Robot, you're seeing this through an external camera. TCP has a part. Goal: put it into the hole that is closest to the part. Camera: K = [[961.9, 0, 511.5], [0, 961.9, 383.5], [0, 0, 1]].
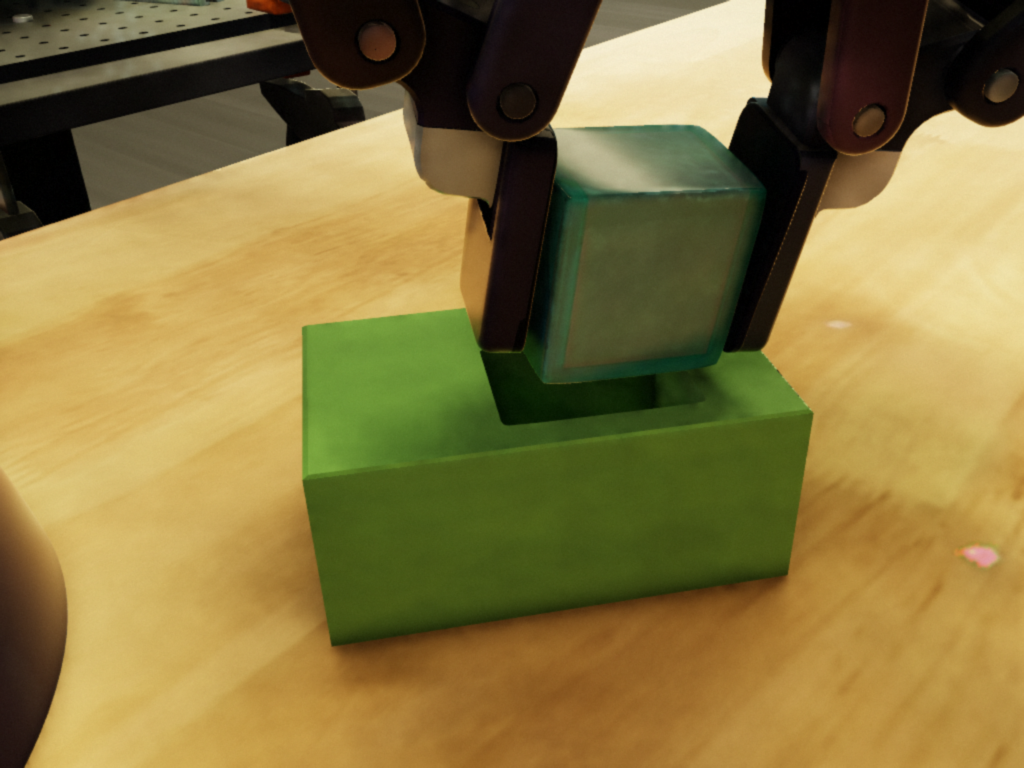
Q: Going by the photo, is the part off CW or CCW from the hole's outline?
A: It's off 9° CCW.
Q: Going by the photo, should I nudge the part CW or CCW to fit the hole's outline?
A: Nudge it 9° CW.
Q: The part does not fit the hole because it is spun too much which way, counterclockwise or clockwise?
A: counterclockwise
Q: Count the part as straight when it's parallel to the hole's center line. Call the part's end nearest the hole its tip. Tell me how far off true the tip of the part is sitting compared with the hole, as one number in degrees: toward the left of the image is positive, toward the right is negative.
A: 9°
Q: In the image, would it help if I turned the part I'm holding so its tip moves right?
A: Yes
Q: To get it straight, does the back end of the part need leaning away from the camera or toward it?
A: Away from the camera
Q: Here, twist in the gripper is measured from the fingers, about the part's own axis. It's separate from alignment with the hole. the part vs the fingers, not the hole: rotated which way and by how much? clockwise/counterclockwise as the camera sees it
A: counterclockwise, 9°
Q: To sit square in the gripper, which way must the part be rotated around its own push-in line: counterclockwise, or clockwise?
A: It must be rotated clockwise, by 9 degrees.
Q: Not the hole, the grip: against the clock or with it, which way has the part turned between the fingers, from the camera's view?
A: against
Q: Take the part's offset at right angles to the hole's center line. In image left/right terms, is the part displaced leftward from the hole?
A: No
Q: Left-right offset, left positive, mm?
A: -2.8 mm
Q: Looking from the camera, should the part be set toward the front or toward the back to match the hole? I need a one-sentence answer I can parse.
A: It should be set toward the front.
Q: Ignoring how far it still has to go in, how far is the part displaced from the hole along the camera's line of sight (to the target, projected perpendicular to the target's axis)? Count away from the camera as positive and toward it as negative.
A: +2.1 mm
